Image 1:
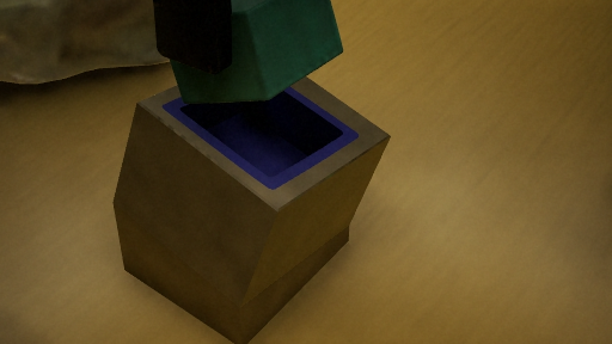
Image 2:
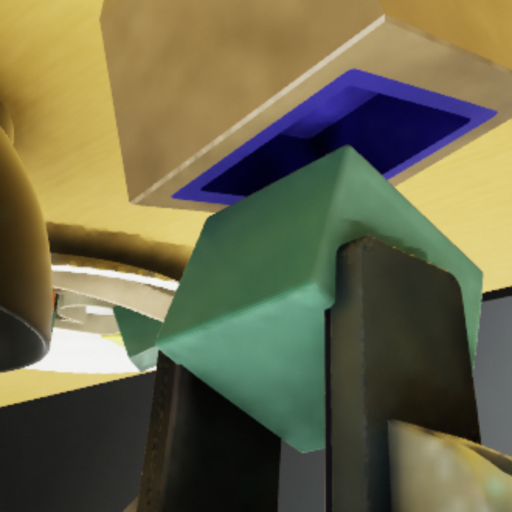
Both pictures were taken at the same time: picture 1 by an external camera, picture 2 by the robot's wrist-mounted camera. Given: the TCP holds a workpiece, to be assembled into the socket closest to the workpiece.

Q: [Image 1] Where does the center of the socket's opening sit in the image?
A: (264, 121)
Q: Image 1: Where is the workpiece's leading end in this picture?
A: (264, 80)
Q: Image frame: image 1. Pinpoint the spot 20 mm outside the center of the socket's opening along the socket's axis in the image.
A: (283, 67)
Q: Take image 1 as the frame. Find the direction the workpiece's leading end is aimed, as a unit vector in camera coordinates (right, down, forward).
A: [0.25, 0.88, 0.39]
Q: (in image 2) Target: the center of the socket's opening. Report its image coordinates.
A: (339, 154)
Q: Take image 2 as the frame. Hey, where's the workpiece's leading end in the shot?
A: (340, 239)
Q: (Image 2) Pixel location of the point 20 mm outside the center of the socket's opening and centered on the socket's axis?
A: (373, 260)
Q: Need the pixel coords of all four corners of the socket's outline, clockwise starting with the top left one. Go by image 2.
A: (197, 190), (353, 81), (474, 119), (329, 206)
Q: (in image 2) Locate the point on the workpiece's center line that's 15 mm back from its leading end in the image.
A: (320, 314)
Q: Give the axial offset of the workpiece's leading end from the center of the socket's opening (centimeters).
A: 1.49 cm
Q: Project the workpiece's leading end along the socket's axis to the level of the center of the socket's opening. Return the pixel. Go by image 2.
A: (316, 161)
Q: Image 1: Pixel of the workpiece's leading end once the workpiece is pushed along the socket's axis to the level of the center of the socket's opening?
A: (250, 120)
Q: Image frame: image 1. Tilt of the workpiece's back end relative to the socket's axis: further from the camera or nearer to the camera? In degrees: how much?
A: Further, 12 degrees
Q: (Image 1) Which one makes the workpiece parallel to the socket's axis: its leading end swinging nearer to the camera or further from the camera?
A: Further
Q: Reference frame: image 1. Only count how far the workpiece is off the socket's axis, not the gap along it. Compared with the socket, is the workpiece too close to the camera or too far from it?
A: Too close
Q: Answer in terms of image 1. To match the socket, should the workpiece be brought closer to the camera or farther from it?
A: Farther
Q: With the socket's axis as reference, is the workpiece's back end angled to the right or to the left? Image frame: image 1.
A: Left
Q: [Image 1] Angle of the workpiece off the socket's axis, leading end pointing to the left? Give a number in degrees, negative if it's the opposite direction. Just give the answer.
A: -34
